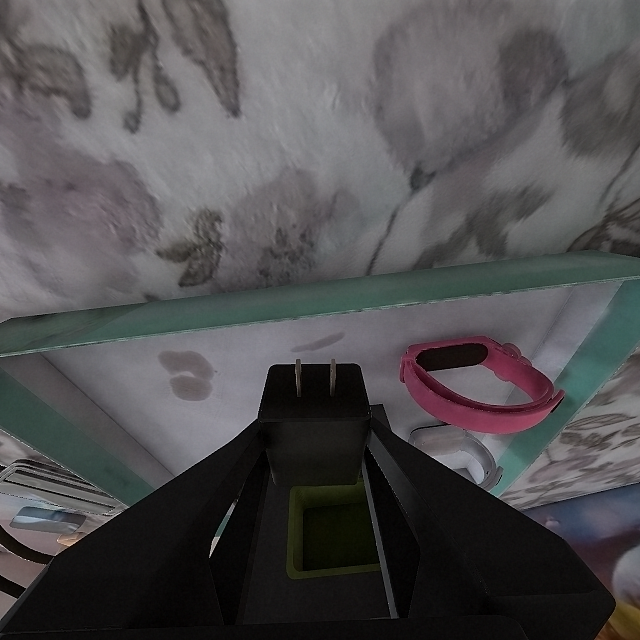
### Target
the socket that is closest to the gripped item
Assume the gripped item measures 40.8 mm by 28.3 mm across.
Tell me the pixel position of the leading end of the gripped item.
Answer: [316, 454]
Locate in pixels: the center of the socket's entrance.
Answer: [337, 521]
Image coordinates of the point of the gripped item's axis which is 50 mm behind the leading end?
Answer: [314, 391]
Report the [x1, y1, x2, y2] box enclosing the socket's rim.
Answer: [292, 480, 390, 572]
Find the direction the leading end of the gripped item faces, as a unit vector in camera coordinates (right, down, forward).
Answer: [0.00, 0.84, 0.54]
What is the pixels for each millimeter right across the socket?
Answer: 2.0
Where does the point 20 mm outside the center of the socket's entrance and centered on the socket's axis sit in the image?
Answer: [334, 507]
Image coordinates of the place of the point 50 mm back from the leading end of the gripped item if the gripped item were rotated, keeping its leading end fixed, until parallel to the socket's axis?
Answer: [302, 393]
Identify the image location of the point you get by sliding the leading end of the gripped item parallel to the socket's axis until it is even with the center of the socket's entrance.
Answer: [320, 474]
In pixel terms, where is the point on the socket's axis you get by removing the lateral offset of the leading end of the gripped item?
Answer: [334, 504]
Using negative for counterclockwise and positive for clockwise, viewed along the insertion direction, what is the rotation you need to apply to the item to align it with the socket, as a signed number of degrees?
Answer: -2°
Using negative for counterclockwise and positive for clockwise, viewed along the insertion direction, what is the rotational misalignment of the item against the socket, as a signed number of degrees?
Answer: +2°
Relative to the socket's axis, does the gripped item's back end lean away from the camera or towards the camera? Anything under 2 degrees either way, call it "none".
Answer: none
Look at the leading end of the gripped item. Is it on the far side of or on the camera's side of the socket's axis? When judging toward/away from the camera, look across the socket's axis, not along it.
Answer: Far side
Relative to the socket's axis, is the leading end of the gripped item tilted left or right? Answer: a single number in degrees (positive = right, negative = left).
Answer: -6
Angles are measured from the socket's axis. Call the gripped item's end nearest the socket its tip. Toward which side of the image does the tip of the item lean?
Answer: Left
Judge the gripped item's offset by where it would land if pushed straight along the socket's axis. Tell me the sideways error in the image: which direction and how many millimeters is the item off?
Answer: Left, 3.7 mm
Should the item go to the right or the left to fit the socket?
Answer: It should go to the right.
